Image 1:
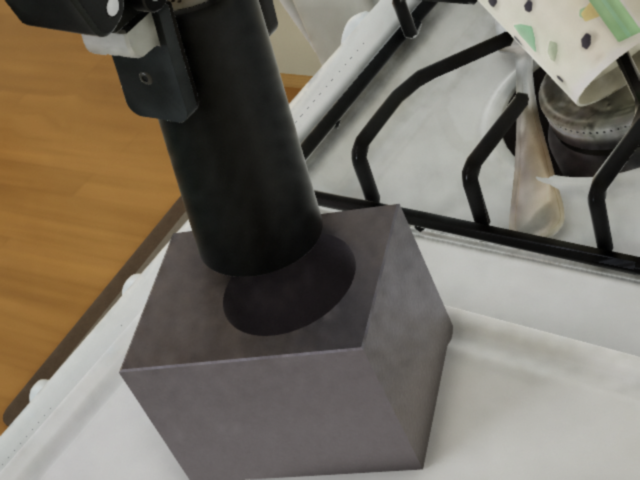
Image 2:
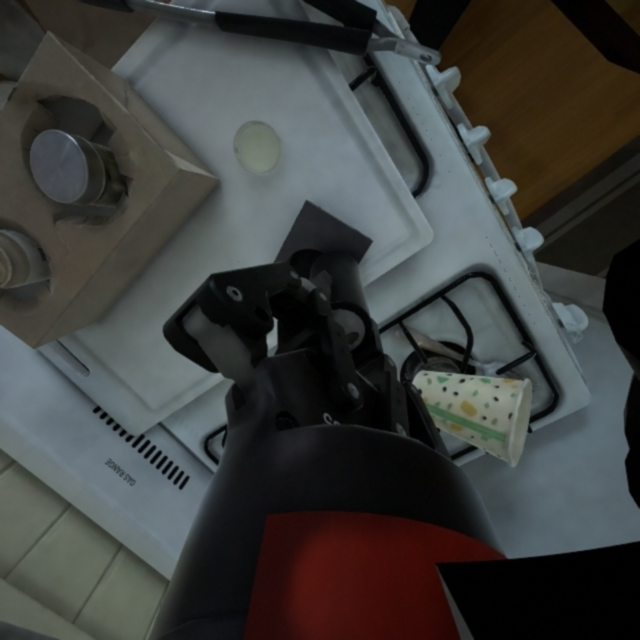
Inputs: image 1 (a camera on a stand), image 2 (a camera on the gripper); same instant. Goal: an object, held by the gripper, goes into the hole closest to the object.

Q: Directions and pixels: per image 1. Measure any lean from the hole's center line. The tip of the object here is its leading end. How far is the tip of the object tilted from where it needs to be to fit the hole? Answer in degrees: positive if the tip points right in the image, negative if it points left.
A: -9°
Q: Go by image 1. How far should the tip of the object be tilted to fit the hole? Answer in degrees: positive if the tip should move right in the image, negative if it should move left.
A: +9°
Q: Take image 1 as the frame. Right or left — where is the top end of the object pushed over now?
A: It is pushed over to the right.
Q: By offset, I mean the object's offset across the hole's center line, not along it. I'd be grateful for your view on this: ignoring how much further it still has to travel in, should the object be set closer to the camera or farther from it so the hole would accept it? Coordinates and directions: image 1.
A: closer
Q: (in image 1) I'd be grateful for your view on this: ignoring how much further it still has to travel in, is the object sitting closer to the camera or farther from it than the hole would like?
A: farther
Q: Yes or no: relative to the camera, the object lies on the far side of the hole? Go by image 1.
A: Yes
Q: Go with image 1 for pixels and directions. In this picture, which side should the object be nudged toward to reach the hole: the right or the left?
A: It should be nudged toward the right.
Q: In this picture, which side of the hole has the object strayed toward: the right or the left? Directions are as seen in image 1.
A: It has strayed toward the left.
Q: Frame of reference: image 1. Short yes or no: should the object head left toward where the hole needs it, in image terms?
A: No
